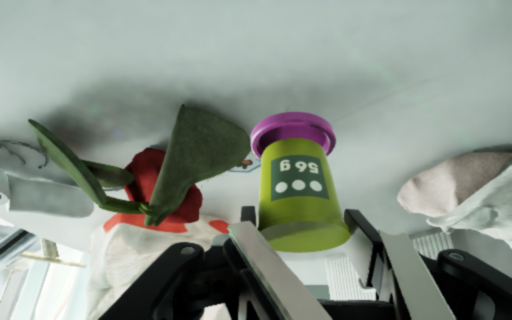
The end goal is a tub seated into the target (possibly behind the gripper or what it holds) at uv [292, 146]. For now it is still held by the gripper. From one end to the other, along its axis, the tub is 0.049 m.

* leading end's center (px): [293, 156]
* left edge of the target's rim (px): [257, 148]
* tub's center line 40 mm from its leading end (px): [297, 221]
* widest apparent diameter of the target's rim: 72 px
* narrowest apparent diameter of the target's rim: 39 px
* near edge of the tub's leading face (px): [292, 137]
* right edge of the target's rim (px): [329, 145]
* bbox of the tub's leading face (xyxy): [261, 136, 325, 172]
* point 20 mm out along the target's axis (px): [294, 177]
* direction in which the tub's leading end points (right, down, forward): [0.01, -0.84, 0.54]
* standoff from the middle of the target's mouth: 6.2 mm
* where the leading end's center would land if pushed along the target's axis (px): [292, 147]
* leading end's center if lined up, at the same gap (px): [293, 155]
